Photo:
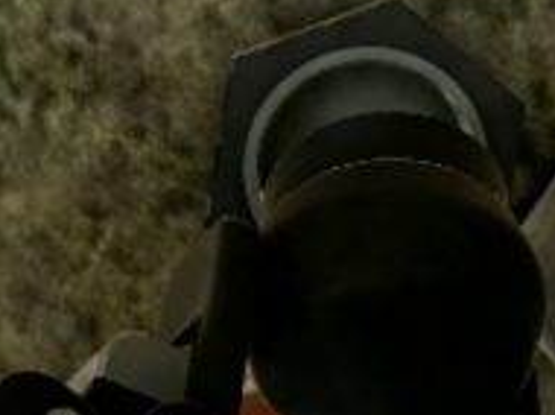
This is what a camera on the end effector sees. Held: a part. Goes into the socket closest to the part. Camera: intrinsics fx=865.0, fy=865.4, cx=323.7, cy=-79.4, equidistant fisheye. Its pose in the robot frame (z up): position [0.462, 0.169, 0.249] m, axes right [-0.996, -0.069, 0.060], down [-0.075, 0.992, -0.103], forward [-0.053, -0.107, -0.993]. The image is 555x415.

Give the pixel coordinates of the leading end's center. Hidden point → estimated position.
[385, 212]
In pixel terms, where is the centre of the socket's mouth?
[367, 169]
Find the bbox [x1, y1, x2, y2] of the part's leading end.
[262, 110, 506, 297]
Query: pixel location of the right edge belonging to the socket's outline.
[476, 165]
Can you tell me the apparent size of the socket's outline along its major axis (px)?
221 px
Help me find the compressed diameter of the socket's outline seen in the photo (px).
212 px
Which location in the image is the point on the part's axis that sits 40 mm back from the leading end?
[392, 368]
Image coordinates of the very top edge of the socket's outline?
[368, 59]
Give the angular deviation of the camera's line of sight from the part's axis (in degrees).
39.5°
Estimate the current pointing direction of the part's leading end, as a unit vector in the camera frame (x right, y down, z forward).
[0.03, -0.34, 0.94]
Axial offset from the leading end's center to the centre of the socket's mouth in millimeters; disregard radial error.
Can't tell exactly from nearly end-on: probably 14 to 35 mm. A look from the side would help.
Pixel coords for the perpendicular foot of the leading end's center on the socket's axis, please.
[382, 192]
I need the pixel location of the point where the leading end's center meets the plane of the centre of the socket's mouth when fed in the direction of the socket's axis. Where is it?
[370, 186]
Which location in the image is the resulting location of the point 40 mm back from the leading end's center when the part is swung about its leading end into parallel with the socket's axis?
[420, 272]
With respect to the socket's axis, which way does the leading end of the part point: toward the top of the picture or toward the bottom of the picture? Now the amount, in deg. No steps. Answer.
Up, 26.1°
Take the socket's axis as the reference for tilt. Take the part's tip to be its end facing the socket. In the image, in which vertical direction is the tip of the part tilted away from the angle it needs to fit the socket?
Up
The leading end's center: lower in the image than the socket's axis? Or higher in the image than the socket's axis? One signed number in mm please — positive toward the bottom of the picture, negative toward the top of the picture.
+3.9
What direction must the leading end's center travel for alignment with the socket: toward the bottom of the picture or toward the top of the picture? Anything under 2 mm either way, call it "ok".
Up
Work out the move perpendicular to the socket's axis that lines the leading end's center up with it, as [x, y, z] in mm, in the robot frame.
[0.9, -3.9, 0.0]
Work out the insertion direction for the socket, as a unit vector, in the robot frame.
[0.00, 0.00, -1.00]
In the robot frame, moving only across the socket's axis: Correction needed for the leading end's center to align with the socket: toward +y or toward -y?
-y
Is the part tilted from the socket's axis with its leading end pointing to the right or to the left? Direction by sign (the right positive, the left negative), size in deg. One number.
+4.8
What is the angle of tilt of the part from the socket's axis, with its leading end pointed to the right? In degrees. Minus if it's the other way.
+4.8
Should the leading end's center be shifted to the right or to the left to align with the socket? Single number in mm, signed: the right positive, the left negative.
-0.7
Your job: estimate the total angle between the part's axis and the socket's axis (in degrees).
26.6°
